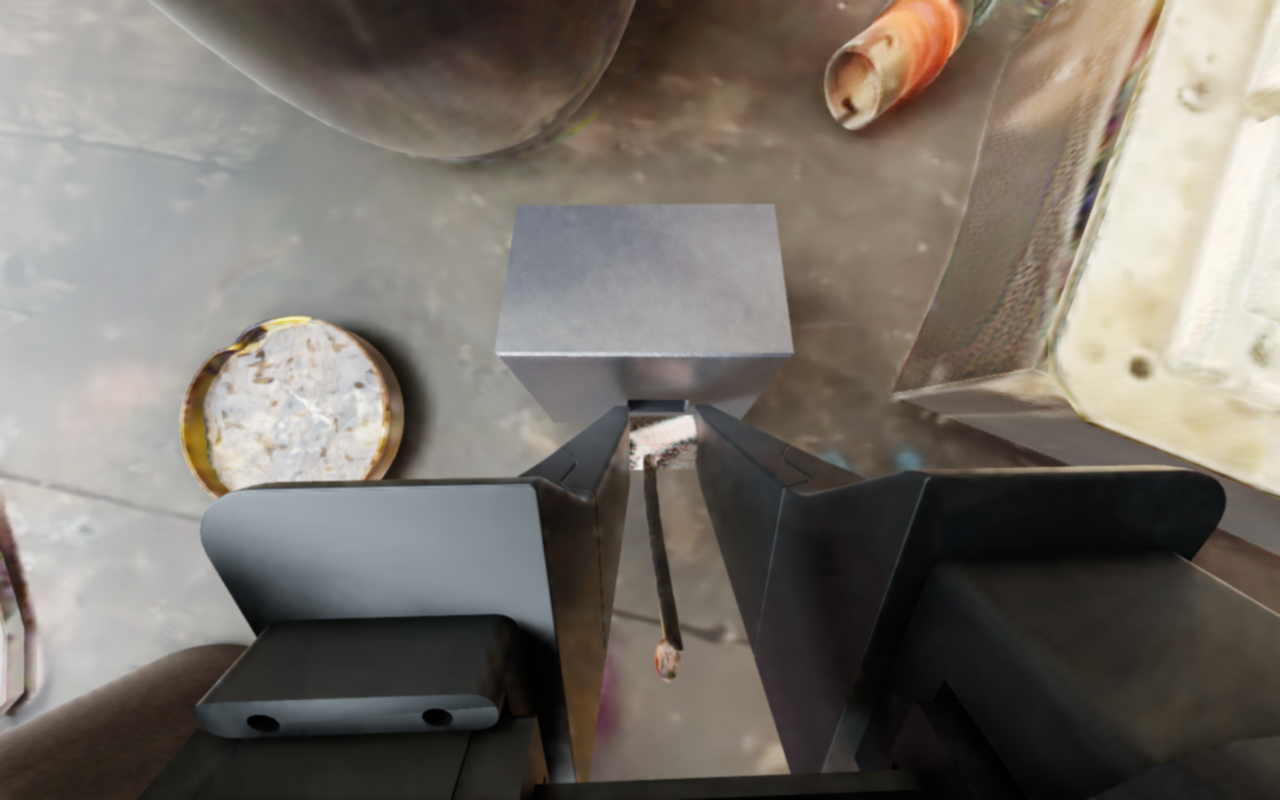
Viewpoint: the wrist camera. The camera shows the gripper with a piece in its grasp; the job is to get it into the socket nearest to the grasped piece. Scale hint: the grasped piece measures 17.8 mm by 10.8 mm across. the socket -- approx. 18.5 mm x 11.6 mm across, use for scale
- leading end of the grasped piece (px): (661, 428)
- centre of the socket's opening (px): (656, 406)
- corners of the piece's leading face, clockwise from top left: (628, 415), (694, 414), (693, 440), (631, 441)
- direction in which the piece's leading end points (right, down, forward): [0.02, -0.70, 0.72]
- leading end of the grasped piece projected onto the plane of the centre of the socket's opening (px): (661, 399)
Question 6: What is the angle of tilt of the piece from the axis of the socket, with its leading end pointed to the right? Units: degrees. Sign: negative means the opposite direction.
-1
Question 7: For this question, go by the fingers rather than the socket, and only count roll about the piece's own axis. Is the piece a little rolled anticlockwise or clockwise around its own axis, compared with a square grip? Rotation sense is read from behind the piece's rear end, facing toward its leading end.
anticlockwise
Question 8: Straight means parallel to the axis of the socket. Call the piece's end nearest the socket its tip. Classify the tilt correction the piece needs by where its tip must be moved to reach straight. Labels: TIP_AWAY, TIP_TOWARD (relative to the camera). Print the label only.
TIP_TOWARD
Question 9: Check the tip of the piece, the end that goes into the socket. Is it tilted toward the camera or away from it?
Away from it
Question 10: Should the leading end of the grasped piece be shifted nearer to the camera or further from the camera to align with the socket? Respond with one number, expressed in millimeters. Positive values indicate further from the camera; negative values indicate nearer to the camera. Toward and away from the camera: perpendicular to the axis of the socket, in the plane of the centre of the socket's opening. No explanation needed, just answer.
+6
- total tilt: 26°
